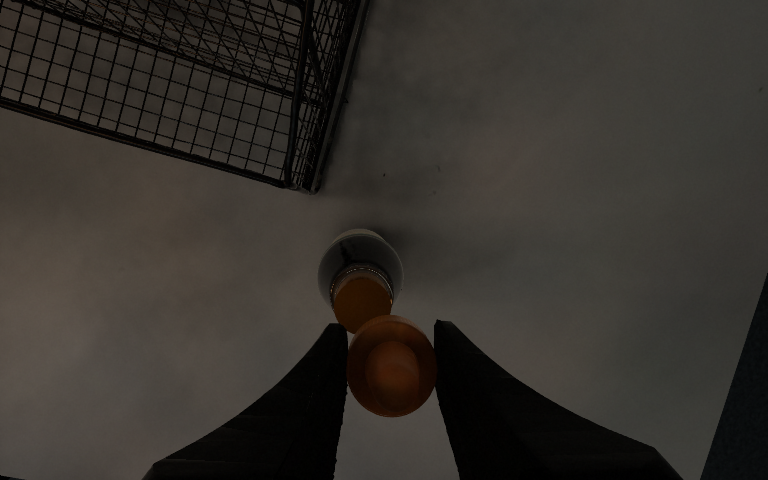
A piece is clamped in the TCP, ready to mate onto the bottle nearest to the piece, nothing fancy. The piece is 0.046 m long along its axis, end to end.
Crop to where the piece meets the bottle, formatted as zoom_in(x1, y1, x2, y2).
zoom_in(250, 200, 530, 480)
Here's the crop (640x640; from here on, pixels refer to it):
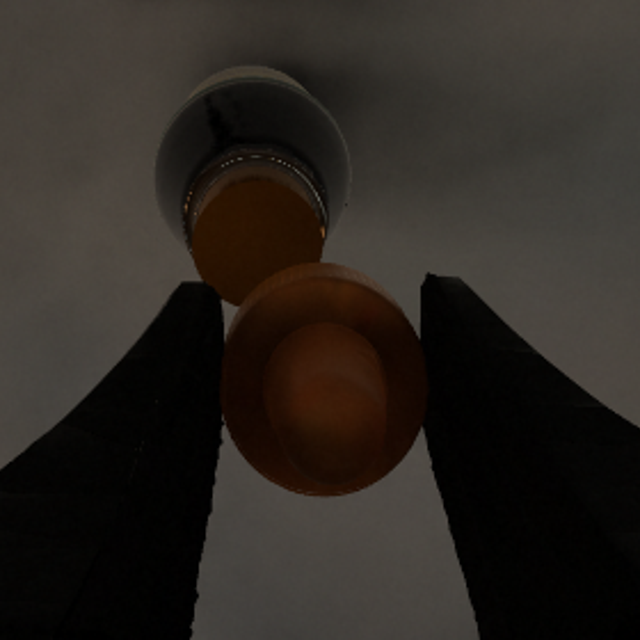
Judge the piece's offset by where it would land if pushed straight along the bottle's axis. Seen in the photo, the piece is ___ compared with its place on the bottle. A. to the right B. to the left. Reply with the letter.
A
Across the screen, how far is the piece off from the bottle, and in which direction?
7.4 mm to the right
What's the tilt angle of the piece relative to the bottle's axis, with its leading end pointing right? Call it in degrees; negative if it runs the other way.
1
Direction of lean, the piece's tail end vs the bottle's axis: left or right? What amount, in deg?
1° left
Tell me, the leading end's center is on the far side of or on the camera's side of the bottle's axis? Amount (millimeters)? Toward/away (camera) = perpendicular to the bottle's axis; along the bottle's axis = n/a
14.1 mm to the far side
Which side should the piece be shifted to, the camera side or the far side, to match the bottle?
The camera side, 14.1 mm.
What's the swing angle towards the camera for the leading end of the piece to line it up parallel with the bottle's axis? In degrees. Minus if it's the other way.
14
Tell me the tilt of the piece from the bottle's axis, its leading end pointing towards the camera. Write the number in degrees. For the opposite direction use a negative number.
-14
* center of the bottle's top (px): [258, 245]
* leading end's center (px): [319, 359]
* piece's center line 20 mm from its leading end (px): [324, 386]
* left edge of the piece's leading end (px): [225, 377]
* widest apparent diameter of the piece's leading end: 200 px
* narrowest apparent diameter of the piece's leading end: 190 px
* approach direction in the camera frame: [-0.08, -0.08, 0.99]
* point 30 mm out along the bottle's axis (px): [262, 300]
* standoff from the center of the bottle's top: 23.2 mm
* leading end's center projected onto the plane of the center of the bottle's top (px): [307, 308]
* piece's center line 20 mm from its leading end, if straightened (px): [334, 421]
